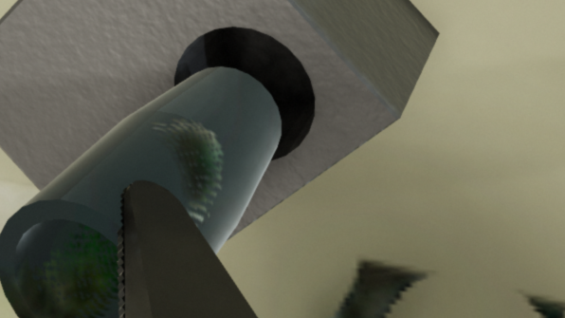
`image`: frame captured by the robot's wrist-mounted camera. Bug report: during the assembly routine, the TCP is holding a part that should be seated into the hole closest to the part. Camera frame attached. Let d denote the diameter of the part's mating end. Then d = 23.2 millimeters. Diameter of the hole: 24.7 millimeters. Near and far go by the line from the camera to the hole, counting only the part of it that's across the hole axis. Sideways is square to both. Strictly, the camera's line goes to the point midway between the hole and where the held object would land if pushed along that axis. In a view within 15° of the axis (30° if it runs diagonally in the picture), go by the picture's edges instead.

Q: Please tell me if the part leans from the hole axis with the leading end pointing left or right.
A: Right

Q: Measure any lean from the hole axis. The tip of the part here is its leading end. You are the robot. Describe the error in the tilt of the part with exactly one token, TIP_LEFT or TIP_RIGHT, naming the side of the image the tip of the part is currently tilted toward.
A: TIP_RIGHT

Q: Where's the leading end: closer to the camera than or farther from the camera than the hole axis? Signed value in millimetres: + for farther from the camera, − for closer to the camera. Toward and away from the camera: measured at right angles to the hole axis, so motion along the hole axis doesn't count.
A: 3

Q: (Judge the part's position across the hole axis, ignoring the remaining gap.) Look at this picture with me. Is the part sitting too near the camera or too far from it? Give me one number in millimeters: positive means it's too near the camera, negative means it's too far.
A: -3 mm
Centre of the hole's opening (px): (242, 96)
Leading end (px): (227, 119)
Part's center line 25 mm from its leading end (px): (165, 187)
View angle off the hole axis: 31°
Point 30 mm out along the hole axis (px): (174, 181)
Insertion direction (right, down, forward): [0.40, -0.38, 0.84]
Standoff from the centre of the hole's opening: 3 mm
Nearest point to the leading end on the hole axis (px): (236, 104)
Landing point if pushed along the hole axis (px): (234, 111)
